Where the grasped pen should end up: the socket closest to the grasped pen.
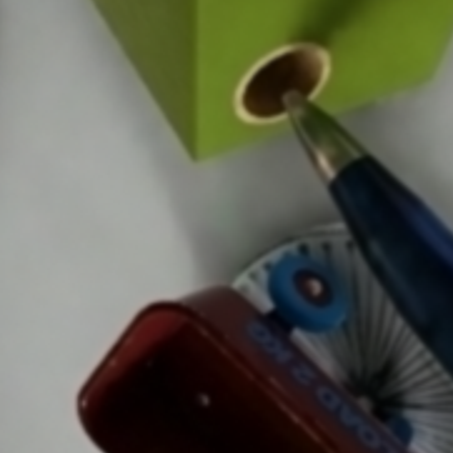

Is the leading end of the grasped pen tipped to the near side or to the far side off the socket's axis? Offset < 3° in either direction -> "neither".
neither
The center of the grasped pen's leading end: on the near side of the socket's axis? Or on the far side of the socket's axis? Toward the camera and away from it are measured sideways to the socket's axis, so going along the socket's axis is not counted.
near side
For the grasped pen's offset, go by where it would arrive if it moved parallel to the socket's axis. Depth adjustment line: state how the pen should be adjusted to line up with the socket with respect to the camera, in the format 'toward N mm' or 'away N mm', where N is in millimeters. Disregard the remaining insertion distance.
away 1.6 mm
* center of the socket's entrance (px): (284, 85)
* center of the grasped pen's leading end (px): (289, 96)
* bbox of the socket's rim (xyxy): [242, 50, 323, 117]
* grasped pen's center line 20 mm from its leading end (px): (375, 205)
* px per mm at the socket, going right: 7.1
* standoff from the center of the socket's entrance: 3.0 mm
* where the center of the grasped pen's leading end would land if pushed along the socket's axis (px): (278, 81)
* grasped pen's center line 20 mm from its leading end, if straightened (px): (372, 207)
